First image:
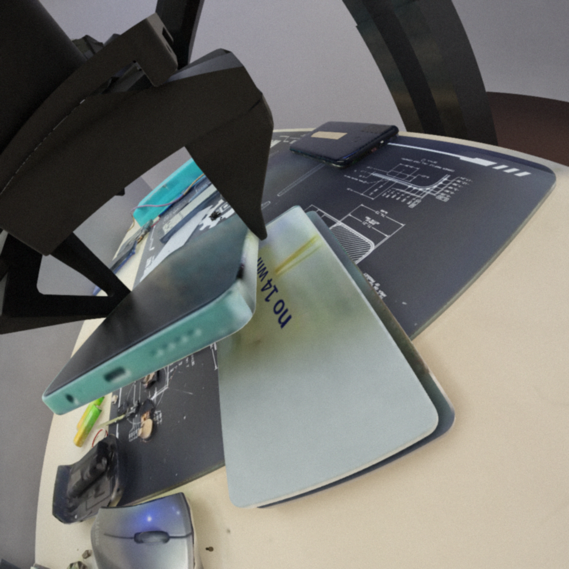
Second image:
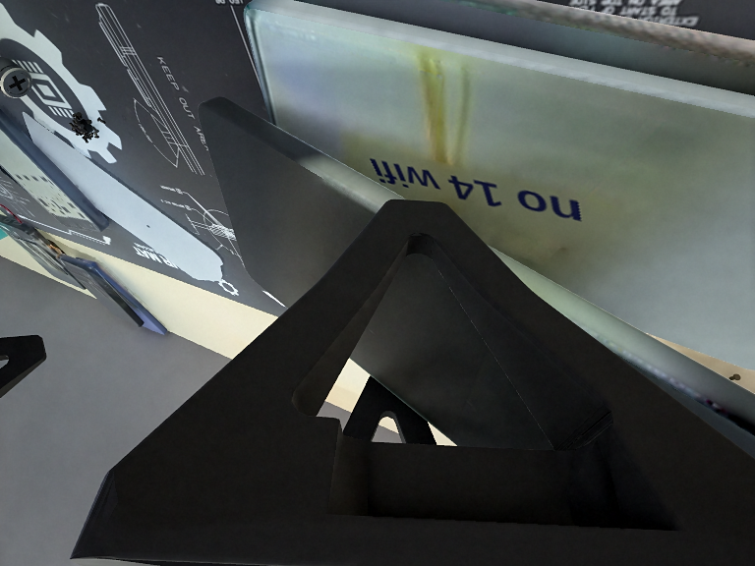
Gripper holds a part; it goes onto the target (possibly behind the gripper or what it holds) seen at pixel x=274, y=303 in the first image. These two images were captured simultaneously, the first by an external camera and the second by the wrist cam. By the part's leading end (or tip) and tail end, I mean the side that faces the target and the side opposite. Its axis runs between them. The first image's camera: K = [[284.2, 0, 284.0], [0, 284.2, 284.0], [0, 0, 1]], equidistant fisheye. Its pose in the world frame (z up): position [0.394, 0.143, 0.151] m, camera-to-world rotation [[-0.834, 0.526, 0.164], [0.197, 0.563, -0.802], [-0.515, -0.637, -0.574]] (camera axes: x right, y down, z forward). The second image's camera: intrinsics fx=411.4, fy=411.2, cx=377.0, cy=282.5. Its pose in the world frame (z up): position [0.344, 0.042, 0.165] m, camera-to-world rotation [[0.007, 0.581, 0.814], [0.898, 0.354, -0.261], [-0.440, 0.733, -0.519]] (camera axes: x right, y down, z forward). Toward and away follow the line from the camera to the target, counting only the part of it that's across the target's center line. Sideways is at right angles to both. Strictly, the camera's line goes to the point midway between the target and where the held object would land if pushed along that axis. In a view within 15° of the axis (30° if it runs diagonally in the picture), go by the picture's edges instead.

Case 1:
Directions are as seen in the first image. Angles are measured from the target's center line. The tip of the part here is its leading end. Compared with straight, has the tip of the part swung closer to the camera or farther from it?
closer
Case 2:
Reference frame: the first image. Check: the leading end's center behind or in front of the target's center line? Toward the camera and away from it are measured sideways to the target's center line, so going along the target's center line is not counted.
Behind
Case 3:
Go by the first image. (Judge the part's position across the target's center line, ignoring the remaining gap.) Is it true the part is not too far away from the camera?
No
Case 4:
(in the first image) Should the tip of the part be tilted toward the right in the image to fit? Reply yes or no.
yes
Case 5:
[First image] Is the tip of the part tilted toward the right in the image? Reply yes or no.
no
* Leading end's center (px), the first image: x=191, y=275
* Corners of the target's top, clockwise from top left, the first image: x=215, y=259, x=298, y=202, x=445, y=422, x=228, y=509
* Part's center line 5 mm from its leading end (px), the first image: x=185, y=267
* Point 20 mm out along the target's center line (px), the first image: x=250, y=275
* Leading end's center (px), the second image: x=409, y=308
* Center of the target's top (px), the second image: x=516, y=201
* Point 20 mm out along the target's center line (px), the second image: x=496, y=250
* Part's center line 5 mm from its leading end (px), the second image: x=399, y=318
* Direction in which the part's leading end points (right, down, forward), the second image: [0.65, -0.55, 0.52]
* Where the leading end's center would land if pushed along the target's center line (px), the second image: x=441, y=246
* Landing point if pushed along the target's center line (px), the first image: x=225, y=309
